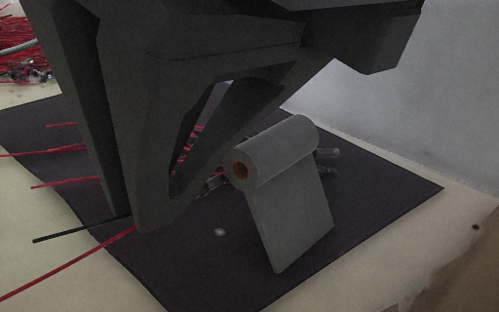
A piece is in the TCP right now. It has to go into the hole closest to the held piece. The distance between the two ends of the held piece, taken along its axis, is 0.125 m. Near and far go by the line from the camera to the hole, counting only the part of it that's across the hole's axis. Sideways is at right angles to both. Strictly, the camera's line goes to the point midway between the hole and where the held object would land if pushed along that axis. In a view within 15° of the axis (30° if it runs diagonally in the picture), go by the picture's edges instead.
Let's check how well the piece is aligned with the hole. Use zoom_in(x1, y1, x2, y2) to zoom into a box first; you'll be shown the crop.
zoom_in(200, 120, 300, 220)
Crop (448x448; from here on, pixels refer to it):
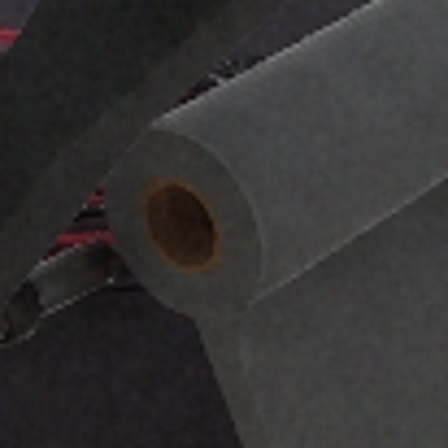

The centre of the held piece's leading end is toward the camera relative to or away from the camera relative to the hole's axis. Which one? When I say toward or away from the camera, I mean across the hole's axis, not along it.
Away

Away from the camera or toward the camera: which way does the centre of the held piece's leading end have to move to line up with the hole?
Toward

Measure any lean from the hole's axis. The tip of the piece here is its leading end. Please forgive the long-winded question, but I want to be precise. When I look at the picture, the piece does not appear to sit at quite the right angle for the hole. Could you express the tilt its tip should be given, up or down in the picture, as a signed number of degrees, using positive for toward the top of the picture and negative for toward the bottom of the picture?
+3.1°

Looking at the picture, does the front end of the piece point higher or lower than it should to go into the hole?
lower

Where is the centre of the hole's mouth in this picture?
(180, 225)

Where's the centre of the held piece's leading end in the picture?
(107, 256)

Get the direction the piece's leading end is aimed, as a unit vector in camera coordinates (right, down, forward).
[0.61, -0.29, 0.74]

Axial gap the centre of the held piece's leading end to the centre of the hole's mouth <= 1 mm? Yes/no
Yes

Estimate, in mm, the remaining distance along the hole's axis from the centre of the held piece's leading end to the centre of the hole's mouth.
0.4 mm

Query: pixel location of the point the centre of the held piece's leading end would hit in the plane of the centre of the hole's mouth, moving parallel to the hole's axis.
(111, 254)

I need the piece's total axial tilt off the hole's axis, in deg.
5.5°
